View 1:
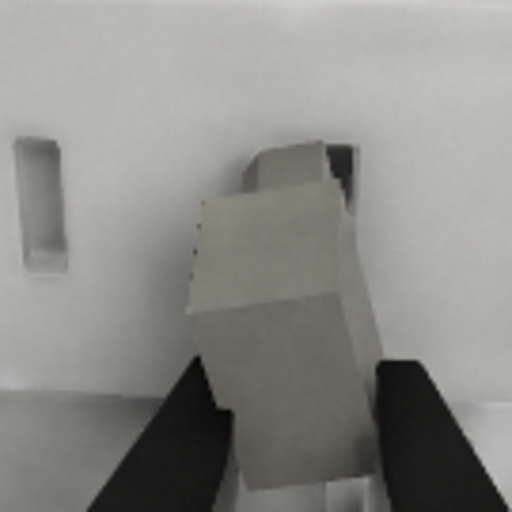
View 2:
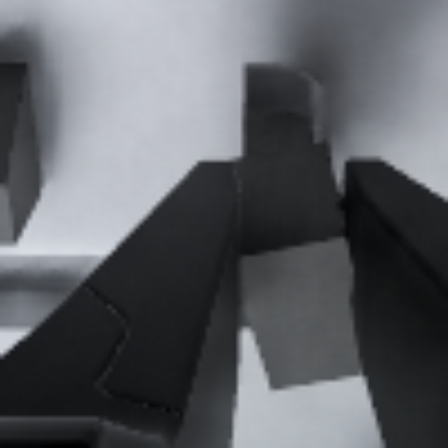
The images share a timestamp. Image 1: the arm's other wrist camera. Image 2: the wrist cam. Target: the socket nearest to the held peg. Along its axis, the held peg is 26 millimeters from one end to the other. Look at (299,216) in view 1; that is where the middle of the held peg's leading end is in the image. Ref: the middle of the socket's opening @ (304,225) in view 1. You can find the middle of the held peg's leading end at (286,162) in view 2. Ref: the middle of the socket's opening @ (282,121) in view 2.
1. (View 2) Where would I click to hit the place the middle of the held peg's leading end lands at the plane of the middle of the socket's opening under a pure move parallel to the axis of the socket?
(284,142)
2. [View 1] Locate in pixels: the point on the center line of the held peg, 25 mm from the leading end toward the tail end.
(290,391)
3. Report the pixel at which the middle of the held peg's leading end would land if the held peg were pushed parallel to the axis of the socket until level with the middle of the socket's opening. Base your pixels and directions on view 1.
(300,194)
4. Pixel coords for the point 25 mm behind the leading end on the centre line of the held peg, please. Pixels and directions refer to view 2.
(305,312)
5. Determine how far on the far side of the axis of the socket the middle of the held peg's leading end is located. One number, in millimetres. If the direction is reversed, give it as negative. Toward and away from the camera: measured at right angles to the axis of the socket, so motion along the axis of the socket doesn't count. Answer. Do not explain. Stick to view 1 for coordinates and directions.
-3.7
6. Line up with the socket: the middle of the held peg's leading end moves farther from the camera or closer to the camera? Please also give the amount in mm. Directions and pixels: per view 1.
Farther, 3.7 mm
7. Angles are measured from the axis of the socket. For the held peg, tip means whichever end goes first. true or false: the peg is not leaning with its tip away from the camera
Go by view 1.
true
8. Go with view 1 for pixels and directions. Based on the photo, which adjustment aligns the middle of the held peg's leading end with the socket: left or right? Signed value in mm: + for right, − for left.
0.4
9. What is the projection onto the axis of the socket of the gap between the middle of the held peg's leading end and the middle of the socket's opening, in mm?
3.9 mm
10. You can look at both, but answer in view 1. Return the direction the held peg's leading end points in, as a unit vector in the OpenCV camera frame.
[0.05, -0.39, 0.92]
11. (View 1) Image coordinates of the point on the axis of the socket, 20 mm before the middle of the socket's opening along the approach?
(302,351)
